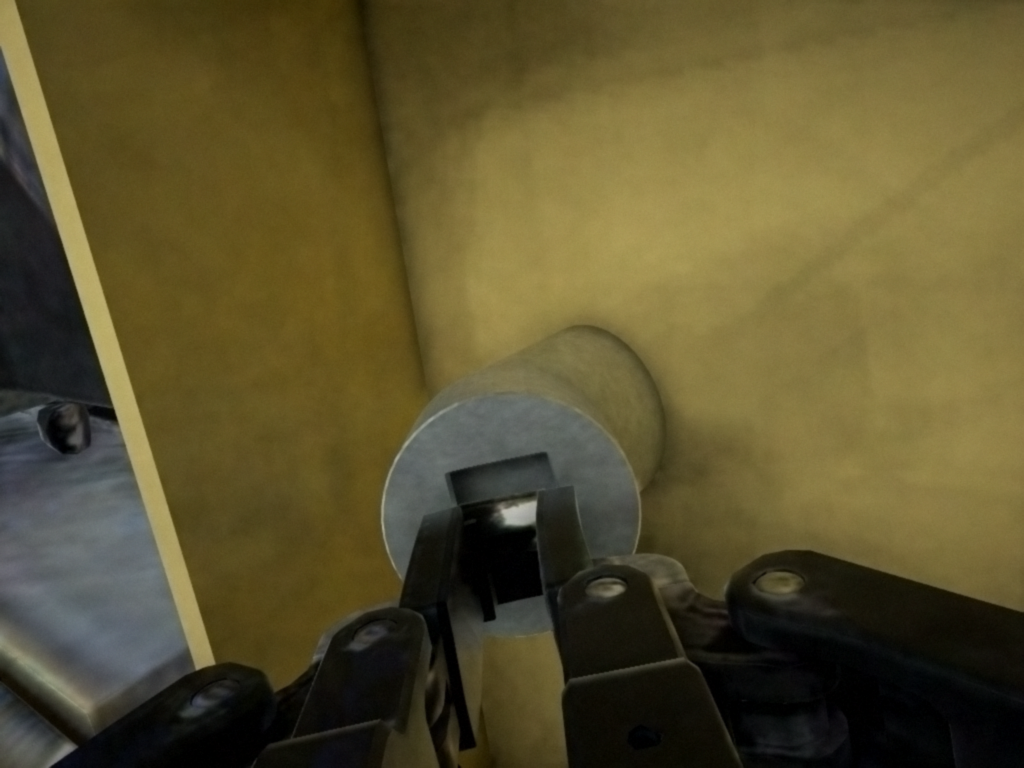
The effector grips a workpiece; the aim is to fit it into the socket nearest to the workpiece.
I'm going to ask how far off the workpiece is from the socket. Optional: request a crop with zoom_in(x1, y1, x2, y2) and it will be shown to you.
zoom_in(360, 380, 650, 670)
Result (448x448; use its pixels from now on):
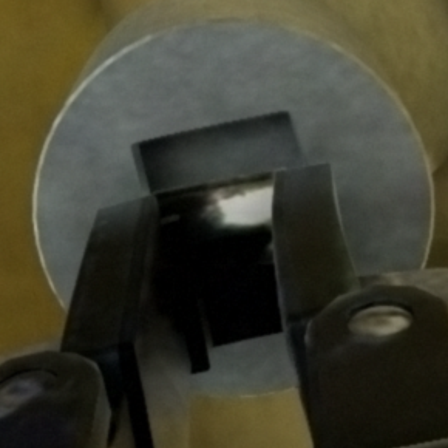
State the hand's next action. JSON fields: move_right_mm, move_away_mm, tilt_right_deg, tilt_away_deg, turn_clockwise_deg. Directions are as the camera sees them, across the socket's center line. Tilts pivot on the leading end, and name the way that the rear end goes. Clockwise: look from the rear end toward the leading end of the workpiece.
{"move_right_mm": -0.6, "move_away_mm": 0.3, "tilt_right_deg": 2, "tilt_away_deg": 1, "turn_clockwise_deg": -2}
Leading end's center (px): (239, 257)
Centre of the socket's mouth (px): (233, 215)
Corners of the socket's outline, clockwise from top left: (129, 142), (295, 107), (334, 286), (173, 319)
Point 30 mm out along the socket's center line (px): (234, 321)
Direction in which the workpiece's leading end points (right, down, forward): [0.02, -0.18, 0.98]
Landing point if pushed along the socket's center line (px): (238, 213)
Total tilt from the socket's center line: 2 degrees
